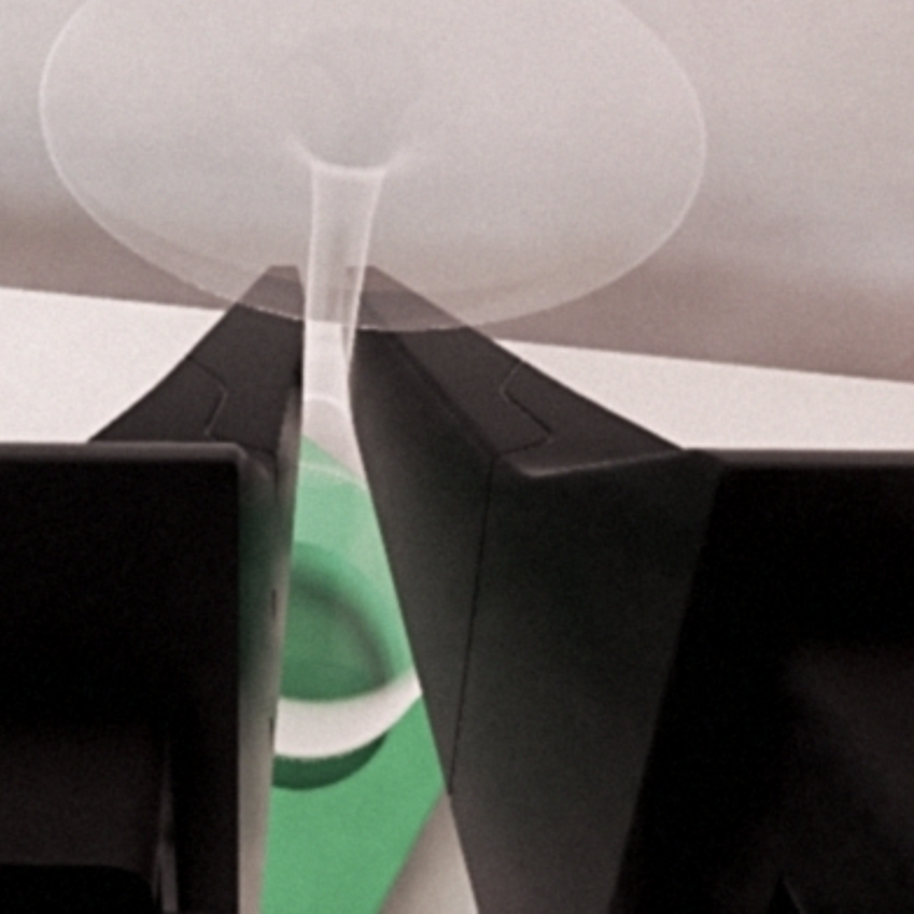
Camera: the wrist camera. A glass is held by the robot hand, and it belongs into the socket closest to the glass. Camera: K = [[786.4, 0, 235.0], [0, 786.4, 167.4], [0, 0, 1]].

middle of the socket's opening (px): (293, 652)
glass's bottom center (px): (297, 596)
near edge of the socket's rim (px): (275, 786)
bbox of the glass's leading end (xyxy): [164, 468, 433, 761]
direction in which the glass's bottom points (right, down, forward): [0.01, 0.73, 0.68]
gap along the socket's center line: 67 mm
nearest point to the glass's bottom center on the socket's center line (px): (307, 549)
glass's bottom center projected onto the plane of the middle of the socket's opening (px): (285, 692)
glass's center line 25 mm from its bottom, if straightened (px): (304, 545)
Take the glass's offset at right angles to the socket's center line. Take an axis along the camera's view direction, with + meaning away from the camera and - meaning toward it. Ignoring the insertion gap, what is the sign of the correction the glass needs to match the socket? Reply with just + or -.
+
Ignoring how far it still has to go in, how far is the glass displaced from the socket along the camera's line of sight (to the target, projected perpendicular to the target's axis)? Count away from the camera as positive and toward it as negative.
-10 mm
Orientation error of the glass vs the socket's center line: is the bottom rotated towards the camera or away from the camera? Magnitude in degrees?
1° away
